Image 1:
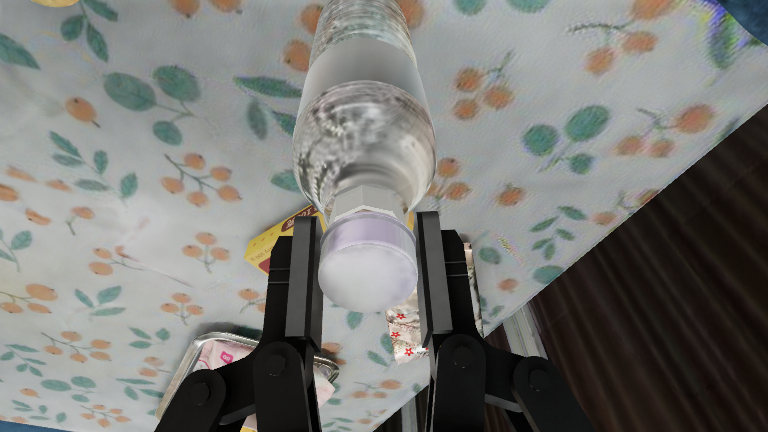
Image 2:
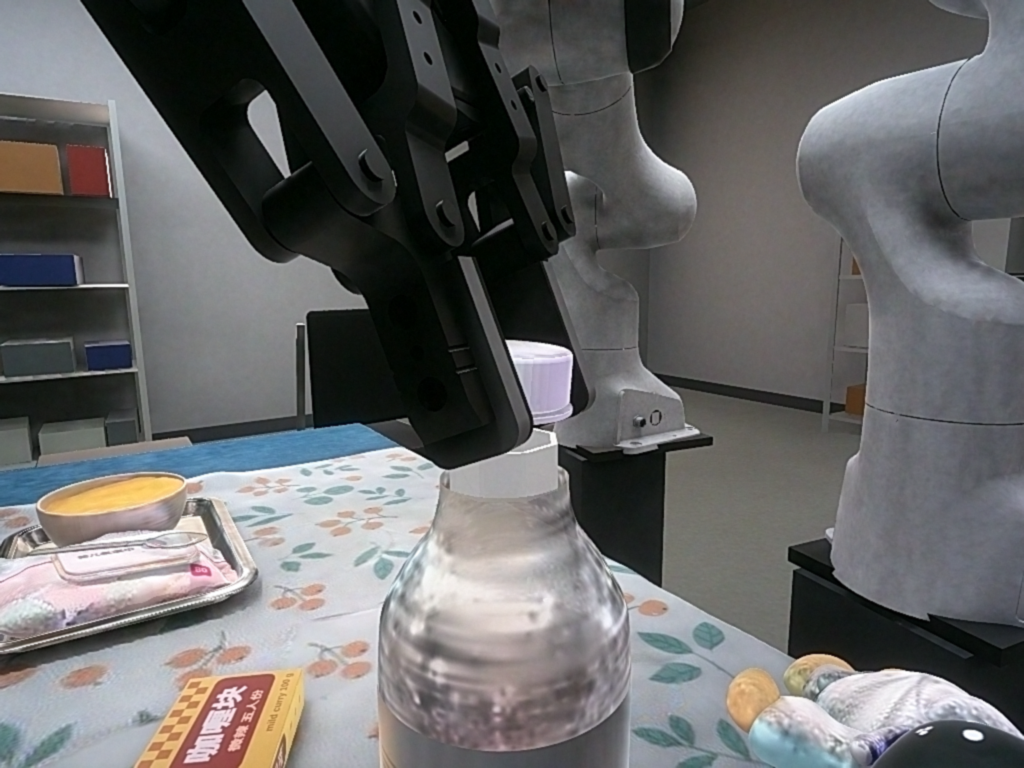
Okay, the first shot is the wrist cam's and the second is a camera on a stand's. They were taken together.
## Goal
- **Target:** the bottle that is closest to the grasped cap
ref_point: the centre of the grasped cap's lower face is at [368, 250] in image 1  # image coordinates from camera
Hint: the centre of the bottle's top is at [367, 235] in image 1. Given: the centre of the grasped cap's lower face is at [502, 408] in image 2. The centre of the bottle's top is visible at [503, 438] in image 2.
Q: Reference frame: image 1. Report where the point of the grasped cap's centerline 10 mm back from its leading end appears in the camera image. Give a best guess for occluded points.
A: [368, 272]
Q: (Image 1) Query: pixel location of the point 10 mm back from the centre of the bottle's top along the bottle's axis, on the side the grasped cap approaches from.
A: [367, 256]
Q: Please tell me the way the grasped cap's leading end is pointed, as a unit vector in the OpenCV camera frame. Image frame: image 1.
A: [-0.03, -0.60, 0.80]
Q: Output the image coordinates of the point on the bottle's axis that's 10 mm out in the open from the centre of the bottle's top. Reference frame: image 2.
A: [502, 395]
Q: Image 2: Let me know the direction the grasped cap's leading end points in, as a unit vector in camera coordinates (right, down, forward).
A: [-0.05, 0.98, 0.18]
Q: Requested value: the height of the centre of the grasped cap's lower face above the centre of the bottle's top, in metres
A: 0.0071
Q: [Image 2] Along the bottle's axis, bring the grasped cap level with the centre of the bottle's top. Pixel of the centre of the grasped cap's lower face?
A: [502, 438]
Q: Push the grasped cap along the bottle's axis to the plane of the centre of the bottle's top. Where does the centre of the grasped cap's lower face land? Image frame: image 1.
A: [368, 235]
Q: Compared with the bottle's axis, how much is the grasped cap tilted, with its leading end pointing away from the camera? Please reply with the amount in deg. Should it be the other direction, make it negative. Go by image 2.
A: 1
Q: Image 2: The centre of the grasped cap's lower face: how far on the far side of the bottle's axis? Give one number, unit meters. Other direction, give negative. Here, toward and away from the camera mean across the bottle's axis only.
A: -0.0003
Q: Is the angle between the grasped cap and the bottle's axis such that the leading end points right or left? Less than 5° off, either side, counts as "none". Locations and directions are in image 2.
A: none
